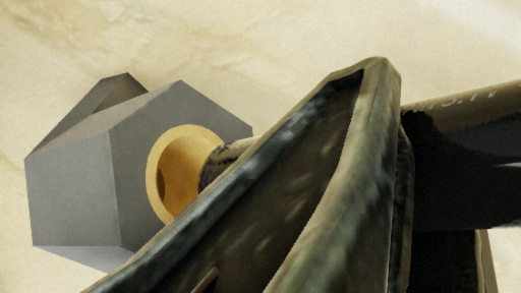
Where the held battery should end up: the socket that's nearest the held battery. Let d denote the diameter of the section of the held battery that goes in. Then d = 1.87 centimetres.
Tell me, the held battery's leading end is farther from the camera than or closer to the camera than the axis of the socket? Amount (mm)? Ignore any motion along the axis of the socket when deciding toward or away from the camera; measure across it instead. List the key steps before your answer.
Leading end at (231, 188), socket at (194, 179)
Gap along the axis ≈ 15.7 mm
Pushed straight in, it lands at (186, 193)
Its miss has a component of 9.7 px closer to the camera
Scale that way ≈ 3.69 px/mm
Offset = 9.7 / 3.69 = 2.6 mm
So: 2.6 mm closer

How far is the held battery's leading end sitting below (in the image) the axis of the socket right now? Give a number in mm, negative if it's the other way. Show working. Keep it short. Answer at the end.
Leading end at (231, 188), socket at (194, 179)
Gap along the axis ≈ 15.7 mm
Pushed straight in, it lands at (186, 193)
Its miss has a component of 13.5 px down in the image
Scale that way ≈ 4.48 px/mm
Offset = 13.5 / 4.48 = 3.0 mm
So: +3.0

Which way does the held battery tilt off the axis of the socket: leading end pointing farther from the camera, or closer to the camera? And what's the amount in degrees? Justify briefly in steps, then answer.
If it were straight, the held battery would be seen about 39° from end-on
It's seen about 39° from end-on
Its tail end leans 39 - 39 = 0°
So: 0 degrees

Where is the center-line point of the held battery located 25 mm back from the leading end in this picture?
(325, 178)

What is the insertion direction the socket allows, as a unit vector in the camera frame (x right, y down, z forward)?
[-0.67, 0.13, 0.73]

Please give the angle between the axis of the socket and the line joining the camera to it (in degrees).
36
